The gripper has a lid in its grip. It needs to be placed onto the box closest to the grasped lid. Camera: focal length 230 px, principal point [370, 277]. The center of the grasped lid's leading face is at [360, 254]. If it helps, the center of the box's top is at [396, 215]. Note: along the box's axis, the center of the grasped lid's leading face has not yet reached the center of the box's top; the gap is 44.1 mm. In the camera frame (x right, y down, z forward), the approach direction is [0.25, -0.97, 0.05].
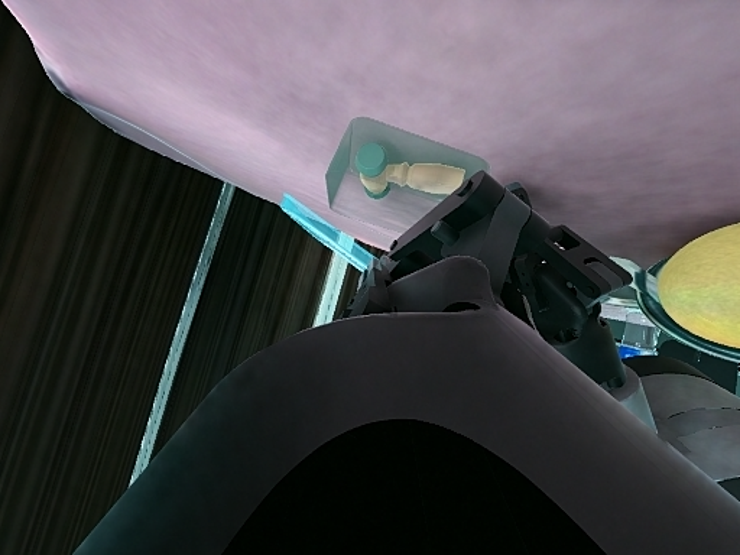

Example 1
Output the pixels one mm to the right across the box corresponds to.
1.1

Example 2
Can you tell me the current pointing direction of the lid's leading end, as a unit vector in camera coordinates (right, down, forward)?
[0.59, -0.81, 0.03]

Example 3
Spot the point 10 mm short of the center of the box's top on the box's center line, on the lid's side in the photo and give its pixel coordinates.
[394, 225]

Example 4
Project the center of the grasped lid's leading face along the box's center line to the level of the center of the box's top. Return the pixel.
[372, 210]

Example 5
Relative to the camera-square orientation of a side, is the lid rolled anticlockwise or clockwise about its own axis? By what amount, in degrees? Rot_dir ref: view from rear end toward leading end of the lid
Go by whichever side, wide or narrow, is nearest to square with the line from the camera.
9° anticlockwise

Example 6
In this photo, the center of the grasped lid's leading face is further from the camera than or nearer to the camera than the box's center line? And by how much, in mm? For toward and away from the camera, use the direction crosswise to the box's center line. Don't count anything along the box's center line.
Can't tell exactly from this view: somewhere between 2.0 mm nearer and 15.0 mm further. I'd look again from closer, or from another side.

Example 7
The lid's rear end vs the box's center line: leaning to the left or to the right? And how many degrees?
22° left

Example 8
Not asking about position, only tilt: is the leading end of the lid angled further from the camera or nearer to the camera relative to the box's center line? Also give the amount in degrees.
1° nearer

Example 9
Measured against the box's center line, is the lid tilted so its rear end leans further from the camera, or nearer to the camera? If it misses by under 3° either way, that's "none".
none

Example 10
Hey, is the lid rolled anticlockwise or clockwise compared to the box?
anticlockwise

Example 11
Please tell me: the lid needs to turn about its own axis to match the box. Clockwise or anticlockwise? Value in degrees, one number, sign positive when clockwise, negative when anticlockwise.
10

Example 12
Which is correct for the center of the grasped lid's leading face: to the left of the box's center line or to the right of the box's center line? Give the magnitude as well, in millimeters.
23.9 mm left

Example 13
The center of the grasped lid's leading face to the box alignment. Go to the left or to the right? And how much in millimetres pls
23.9 mm right
